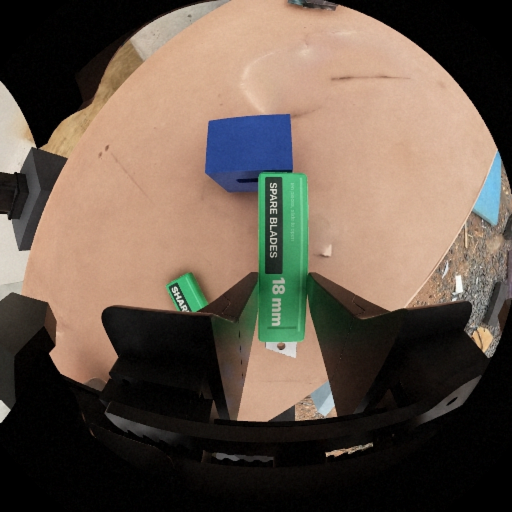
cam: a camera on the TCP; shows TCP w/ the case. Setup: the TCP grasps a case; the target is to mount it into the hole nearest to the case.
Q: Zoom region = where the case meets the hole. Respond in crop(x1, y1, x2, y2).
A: crop(190, 110, 410, 330)
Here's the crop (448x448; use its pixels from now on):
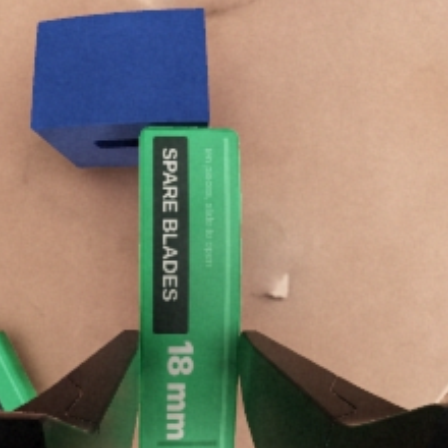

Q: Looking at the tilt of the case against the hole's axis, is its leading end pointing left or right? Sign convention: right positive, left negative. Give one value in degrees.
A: 0

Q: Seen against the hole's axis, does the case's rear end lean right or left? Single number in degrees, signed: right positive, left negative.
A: 0

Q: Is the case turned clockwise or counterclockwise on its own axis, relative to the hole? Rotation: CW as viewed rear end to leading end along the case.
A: clockwise

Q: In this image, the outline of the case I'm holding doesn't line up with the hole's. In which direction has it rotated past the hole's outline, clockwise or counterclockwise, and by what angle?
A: Clockwise, 6°.

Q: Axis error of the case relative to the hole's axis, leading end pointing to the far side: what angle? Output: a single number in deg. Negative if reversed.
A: 0

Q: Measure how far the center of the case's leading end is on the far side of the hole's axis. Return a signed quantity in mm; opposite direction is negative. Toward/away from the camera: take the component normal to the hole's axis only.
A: -16.4

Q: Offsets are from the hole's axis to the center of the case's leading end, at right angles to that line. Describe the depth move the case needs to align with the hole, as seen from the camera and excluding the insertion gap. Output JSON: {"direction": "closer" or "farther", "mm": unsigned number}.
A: {"direction": "farther", "mm": 16.4}

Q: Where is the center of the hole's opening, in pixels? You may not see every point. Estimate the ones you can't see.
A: (139, 143)

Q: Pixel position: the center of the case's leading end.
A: (188, 129)

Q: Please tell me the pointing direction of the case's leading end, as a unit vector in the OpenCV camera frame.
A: [0.00, -1.00, -0.05]

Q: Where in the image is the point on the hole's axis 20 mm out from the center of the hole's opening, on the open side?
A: (139, 207)

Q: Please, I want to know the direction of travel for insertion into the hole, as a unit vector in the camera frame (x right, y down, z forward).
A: [0.00, -1.00, -0.06]

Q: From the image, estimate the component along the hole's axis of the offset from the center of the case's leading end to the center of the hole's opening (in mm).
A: 1.1

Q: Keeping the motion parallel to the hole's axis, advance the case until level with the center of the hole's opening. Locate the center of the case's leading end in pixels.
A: (188, 126)

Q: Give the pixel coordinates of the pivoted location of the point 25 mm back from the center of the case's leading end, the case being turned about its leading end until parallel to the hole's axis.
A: (190, 221)

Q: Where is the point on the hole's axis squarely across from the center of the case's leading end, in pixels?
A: (139, 146)

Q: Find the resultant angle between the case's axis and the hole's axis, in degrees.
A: 0
